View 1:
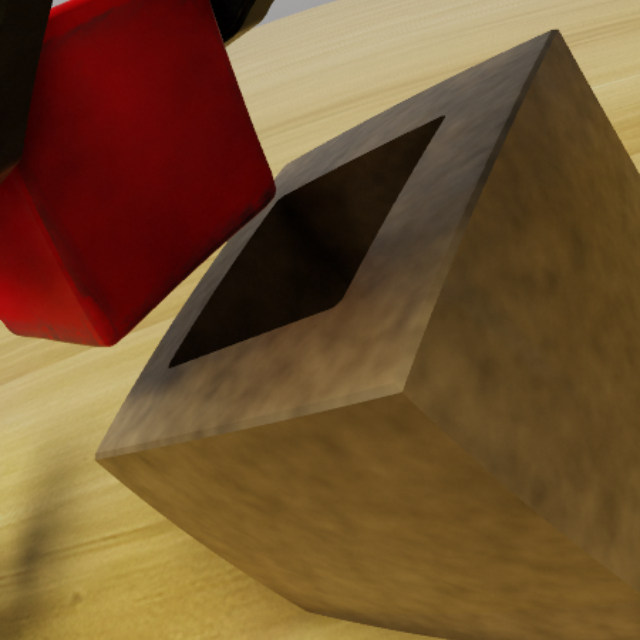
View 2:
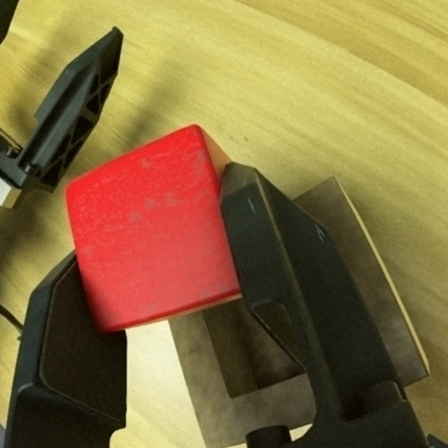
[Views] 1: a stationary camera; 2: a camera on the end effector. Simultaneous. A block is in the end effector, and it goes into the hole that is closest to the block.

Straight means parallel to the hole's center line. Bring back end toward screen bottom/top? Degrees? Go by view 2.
Toward screen top, 5°
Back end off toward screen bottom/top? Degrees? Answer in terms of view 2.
Toward screen bottom, 5°
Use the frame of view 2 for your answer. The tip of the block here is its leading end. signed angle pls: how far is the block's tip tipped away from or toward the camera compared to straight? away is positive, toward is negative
+15°
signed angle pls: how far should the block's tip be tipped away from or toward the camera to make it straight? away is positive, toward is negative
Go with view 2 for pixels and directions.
-15°
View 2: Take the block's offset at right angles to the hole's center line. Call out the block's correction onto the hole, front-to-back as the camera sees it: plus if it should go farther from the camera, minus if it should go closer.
-23 mm
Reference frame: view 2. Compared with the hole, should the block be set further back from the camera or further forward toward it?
Further forward
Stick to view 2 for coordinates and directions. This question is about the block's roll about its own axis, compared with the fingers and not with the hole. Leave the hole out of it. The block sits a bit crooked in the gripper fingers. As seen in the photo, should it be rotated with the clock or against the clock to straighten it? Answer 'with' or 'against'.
against
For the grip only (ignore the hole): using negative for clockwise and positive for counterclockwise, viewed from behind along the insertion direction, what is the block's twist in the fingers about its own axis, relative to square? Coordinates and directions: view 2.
-5°
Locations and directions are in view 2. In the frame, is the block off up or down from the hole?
up
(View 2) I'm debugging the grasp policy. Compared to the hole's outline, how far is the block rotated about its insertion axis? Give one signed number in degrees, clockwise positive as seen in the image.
6°
